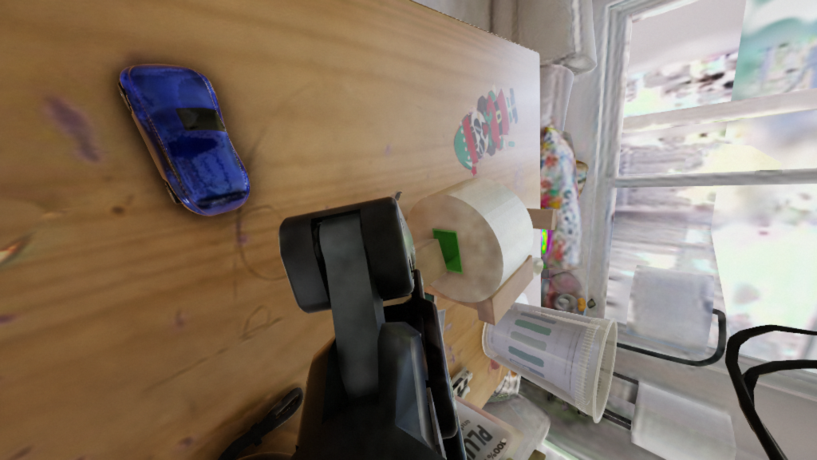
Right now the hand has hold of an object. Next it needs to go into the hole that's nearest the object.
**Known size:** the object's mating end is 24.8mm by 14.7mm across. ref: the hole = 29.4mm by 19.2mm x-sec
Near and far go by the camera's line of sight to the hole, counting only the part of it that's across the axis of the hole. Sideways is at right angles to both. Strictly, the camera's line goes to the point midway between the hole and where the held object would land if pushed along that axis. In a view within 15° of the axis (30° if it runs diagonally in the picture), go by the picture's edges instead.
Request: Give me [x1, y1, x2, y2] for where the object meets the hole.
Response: [390, 190, 490, 290]
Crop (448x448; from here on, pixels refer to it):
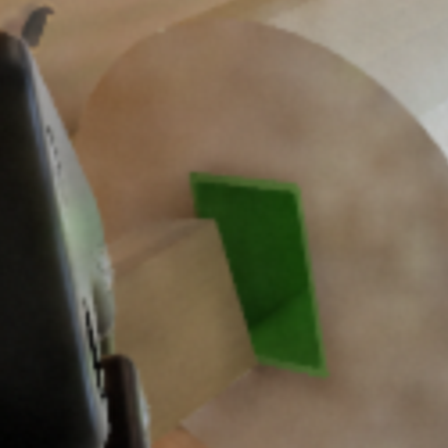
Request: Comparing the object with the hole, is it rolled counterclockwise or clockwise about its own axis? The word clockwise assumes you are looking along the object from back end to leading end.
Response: counterclockwise
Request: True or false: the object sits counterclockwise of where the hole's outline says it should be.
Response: True.
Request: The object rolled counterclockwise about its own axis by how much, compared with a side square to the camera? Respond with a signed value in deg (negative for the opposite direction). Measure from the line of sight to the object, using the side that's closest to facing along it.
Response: -25
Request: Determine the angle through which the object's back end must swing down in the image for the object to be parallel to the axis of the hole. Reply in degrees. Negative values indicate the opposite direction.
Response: 0
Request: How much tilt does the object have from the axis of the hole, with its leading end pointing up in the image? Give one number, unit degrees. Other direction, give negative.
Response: 0
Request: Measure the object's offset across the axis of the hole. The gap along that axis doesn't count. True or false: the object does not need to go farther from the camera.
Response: True
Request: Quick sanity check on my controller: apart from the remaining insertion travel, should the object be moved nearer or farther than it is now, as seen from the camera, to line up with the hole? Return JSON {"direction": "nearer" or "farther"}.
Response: {"direction": "nearer"}
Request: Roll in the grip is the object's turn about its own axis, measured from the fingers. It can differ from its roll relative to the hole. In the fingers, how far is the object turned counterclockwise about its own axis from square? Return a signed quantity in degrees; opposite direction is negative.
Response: 8
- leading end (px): (203, 291)
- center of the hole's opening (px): (257, 274)
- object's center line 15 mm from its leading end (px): (141, 332)
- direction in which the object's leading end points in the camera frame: [0.68, -0.35, 0.64]
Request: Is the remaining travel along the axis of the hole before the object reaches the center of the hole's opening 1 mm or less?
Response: no
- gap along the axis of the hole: 3.9 mm
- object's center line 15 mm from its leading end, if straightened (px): (141, 332)
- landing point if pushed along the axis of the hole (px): (218, 281)
